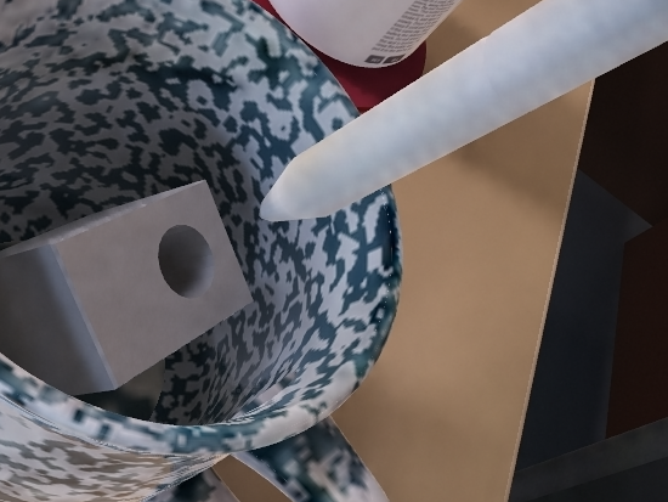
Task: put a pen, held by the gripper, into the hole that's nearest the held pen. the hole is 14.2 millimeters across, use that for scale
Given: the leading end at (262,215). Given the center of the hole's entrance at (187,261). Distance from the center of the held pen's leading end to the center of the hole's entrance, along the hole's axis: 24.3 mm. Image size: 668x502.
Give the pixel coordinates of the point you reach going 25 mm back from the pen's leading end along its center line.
(347,166)
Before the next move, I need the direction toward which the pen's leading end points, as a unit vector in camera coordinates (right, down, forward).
[-0.63, 0.22, 0.74]
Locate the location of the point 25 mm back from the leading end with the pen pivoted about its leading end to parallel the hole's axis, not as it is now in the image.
(381,183)
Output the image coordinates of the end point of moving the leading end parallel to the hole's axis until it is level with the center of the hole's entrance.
(164,240)
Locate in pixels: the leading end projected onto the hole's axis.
(284,238)
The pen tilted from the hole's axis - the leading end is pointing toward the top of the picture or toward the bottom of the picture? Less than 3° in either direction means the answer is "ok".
down
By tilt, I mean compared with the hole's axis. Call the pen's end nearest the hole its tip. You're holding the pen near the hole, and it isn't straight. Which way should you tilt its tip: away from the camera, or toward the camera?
toward
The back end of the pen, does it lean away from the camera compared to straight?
No
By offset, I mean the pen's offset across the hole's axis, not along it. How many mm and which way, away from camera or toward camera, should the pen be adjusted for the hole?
4.1 mm away from the camera.
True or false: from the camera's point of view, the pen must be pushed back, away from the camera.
True
